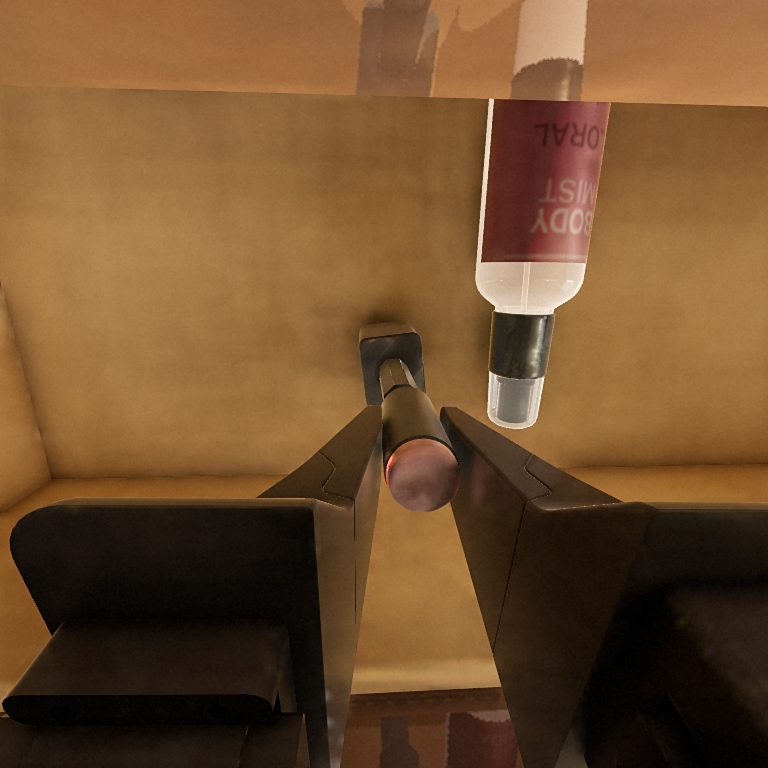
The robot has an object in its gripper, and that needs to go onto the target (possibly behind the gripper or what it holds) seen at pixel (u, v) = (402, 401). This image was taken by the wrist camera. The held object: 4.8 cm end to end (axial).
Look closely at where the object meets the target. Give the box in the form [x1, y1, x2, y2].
[340, 340, 490, 490]
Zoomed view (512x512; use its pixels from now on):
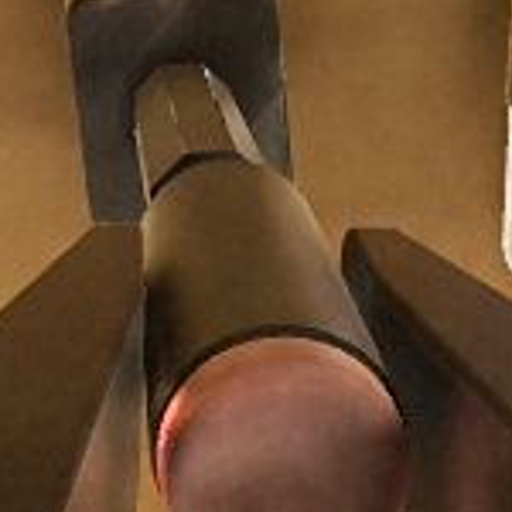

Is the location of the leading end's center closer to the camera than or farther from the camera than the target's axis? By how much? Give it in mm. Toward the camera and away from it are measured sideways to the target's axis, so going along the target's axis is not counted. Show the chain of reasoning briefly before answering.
Leading end at (227, 247), target at (212, 210)
Gap along the axis ≈ 4.8 mm
Pushed straight on, it lands at (222, 230)
Its miss has a component of 22.0 px farther from the camera
Scale that way ≈ 9.67 px/mm
Offset = 22.0 / 9.67 = 2.3 mm
=> 2.3 mm farther

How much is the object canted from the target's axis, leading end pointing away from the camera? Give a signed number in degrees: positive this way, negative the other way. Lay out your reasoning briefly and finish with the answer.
If it were straight, the object would be seen about 21° from end-on
It's seen about 18° from end-on
Its rear end leans 21 - 18 = 3° closer to the camera, so its leading end points farther from the camera
=> 3
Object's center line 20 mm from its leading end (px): (246, 322)
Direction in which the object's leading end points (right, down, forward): [-0.02, -0.22, 0.97]
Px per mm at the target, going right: 10.3
